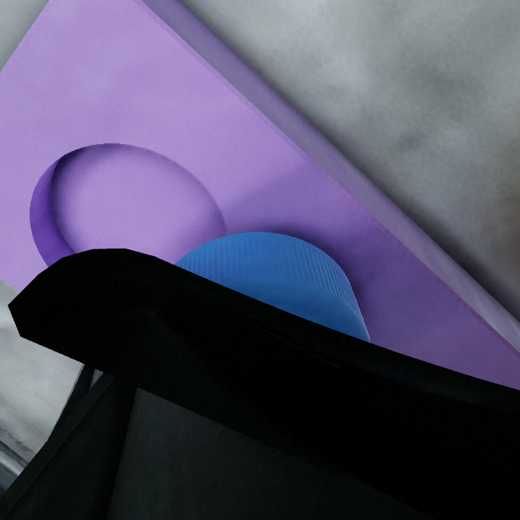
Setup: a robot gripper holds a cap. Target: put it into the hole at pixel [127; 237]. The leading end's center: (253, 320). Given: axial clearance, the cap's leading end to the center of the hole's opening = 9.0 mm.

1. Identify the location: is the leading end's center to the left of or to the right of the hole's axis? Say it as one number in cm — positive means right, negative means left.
+2.43
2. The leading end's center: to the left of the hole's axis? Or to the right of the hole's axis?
right
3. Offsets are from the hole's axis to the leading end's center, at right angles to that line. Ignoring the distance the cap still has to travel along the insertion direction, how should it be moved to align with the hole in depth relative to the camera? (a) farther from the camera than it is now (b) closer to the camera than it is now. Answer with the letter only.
b
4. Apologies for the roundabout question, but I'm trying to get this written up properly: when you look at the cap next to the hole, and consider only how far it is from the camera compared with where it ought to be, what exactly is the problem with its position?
It's too far from the camera
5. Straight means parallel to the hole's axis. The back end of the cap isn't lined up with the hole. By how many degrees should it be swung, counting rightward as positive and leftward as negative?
-9°
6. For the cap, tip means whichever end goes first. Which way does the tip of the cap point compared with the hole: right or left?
Left
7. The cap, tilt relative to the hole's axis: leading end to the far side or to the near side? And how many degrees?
far side, 5°
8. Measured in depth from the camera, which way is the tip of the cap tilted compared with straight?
Away from the camera
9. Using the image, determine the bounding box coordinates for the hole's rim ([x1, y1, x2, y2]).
[29, 143, 227, 316]
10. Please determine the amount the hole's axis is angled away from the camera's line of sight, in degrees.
38°
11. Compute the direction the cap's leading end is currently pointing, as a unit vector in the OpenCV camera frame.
[-0.05, -0.45, 0.89]
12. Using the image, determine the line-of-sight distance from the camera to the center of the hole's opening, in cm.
9.7 cm
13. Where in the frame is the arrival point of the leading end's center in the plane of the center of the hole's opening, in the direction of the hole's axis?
(258, 285)
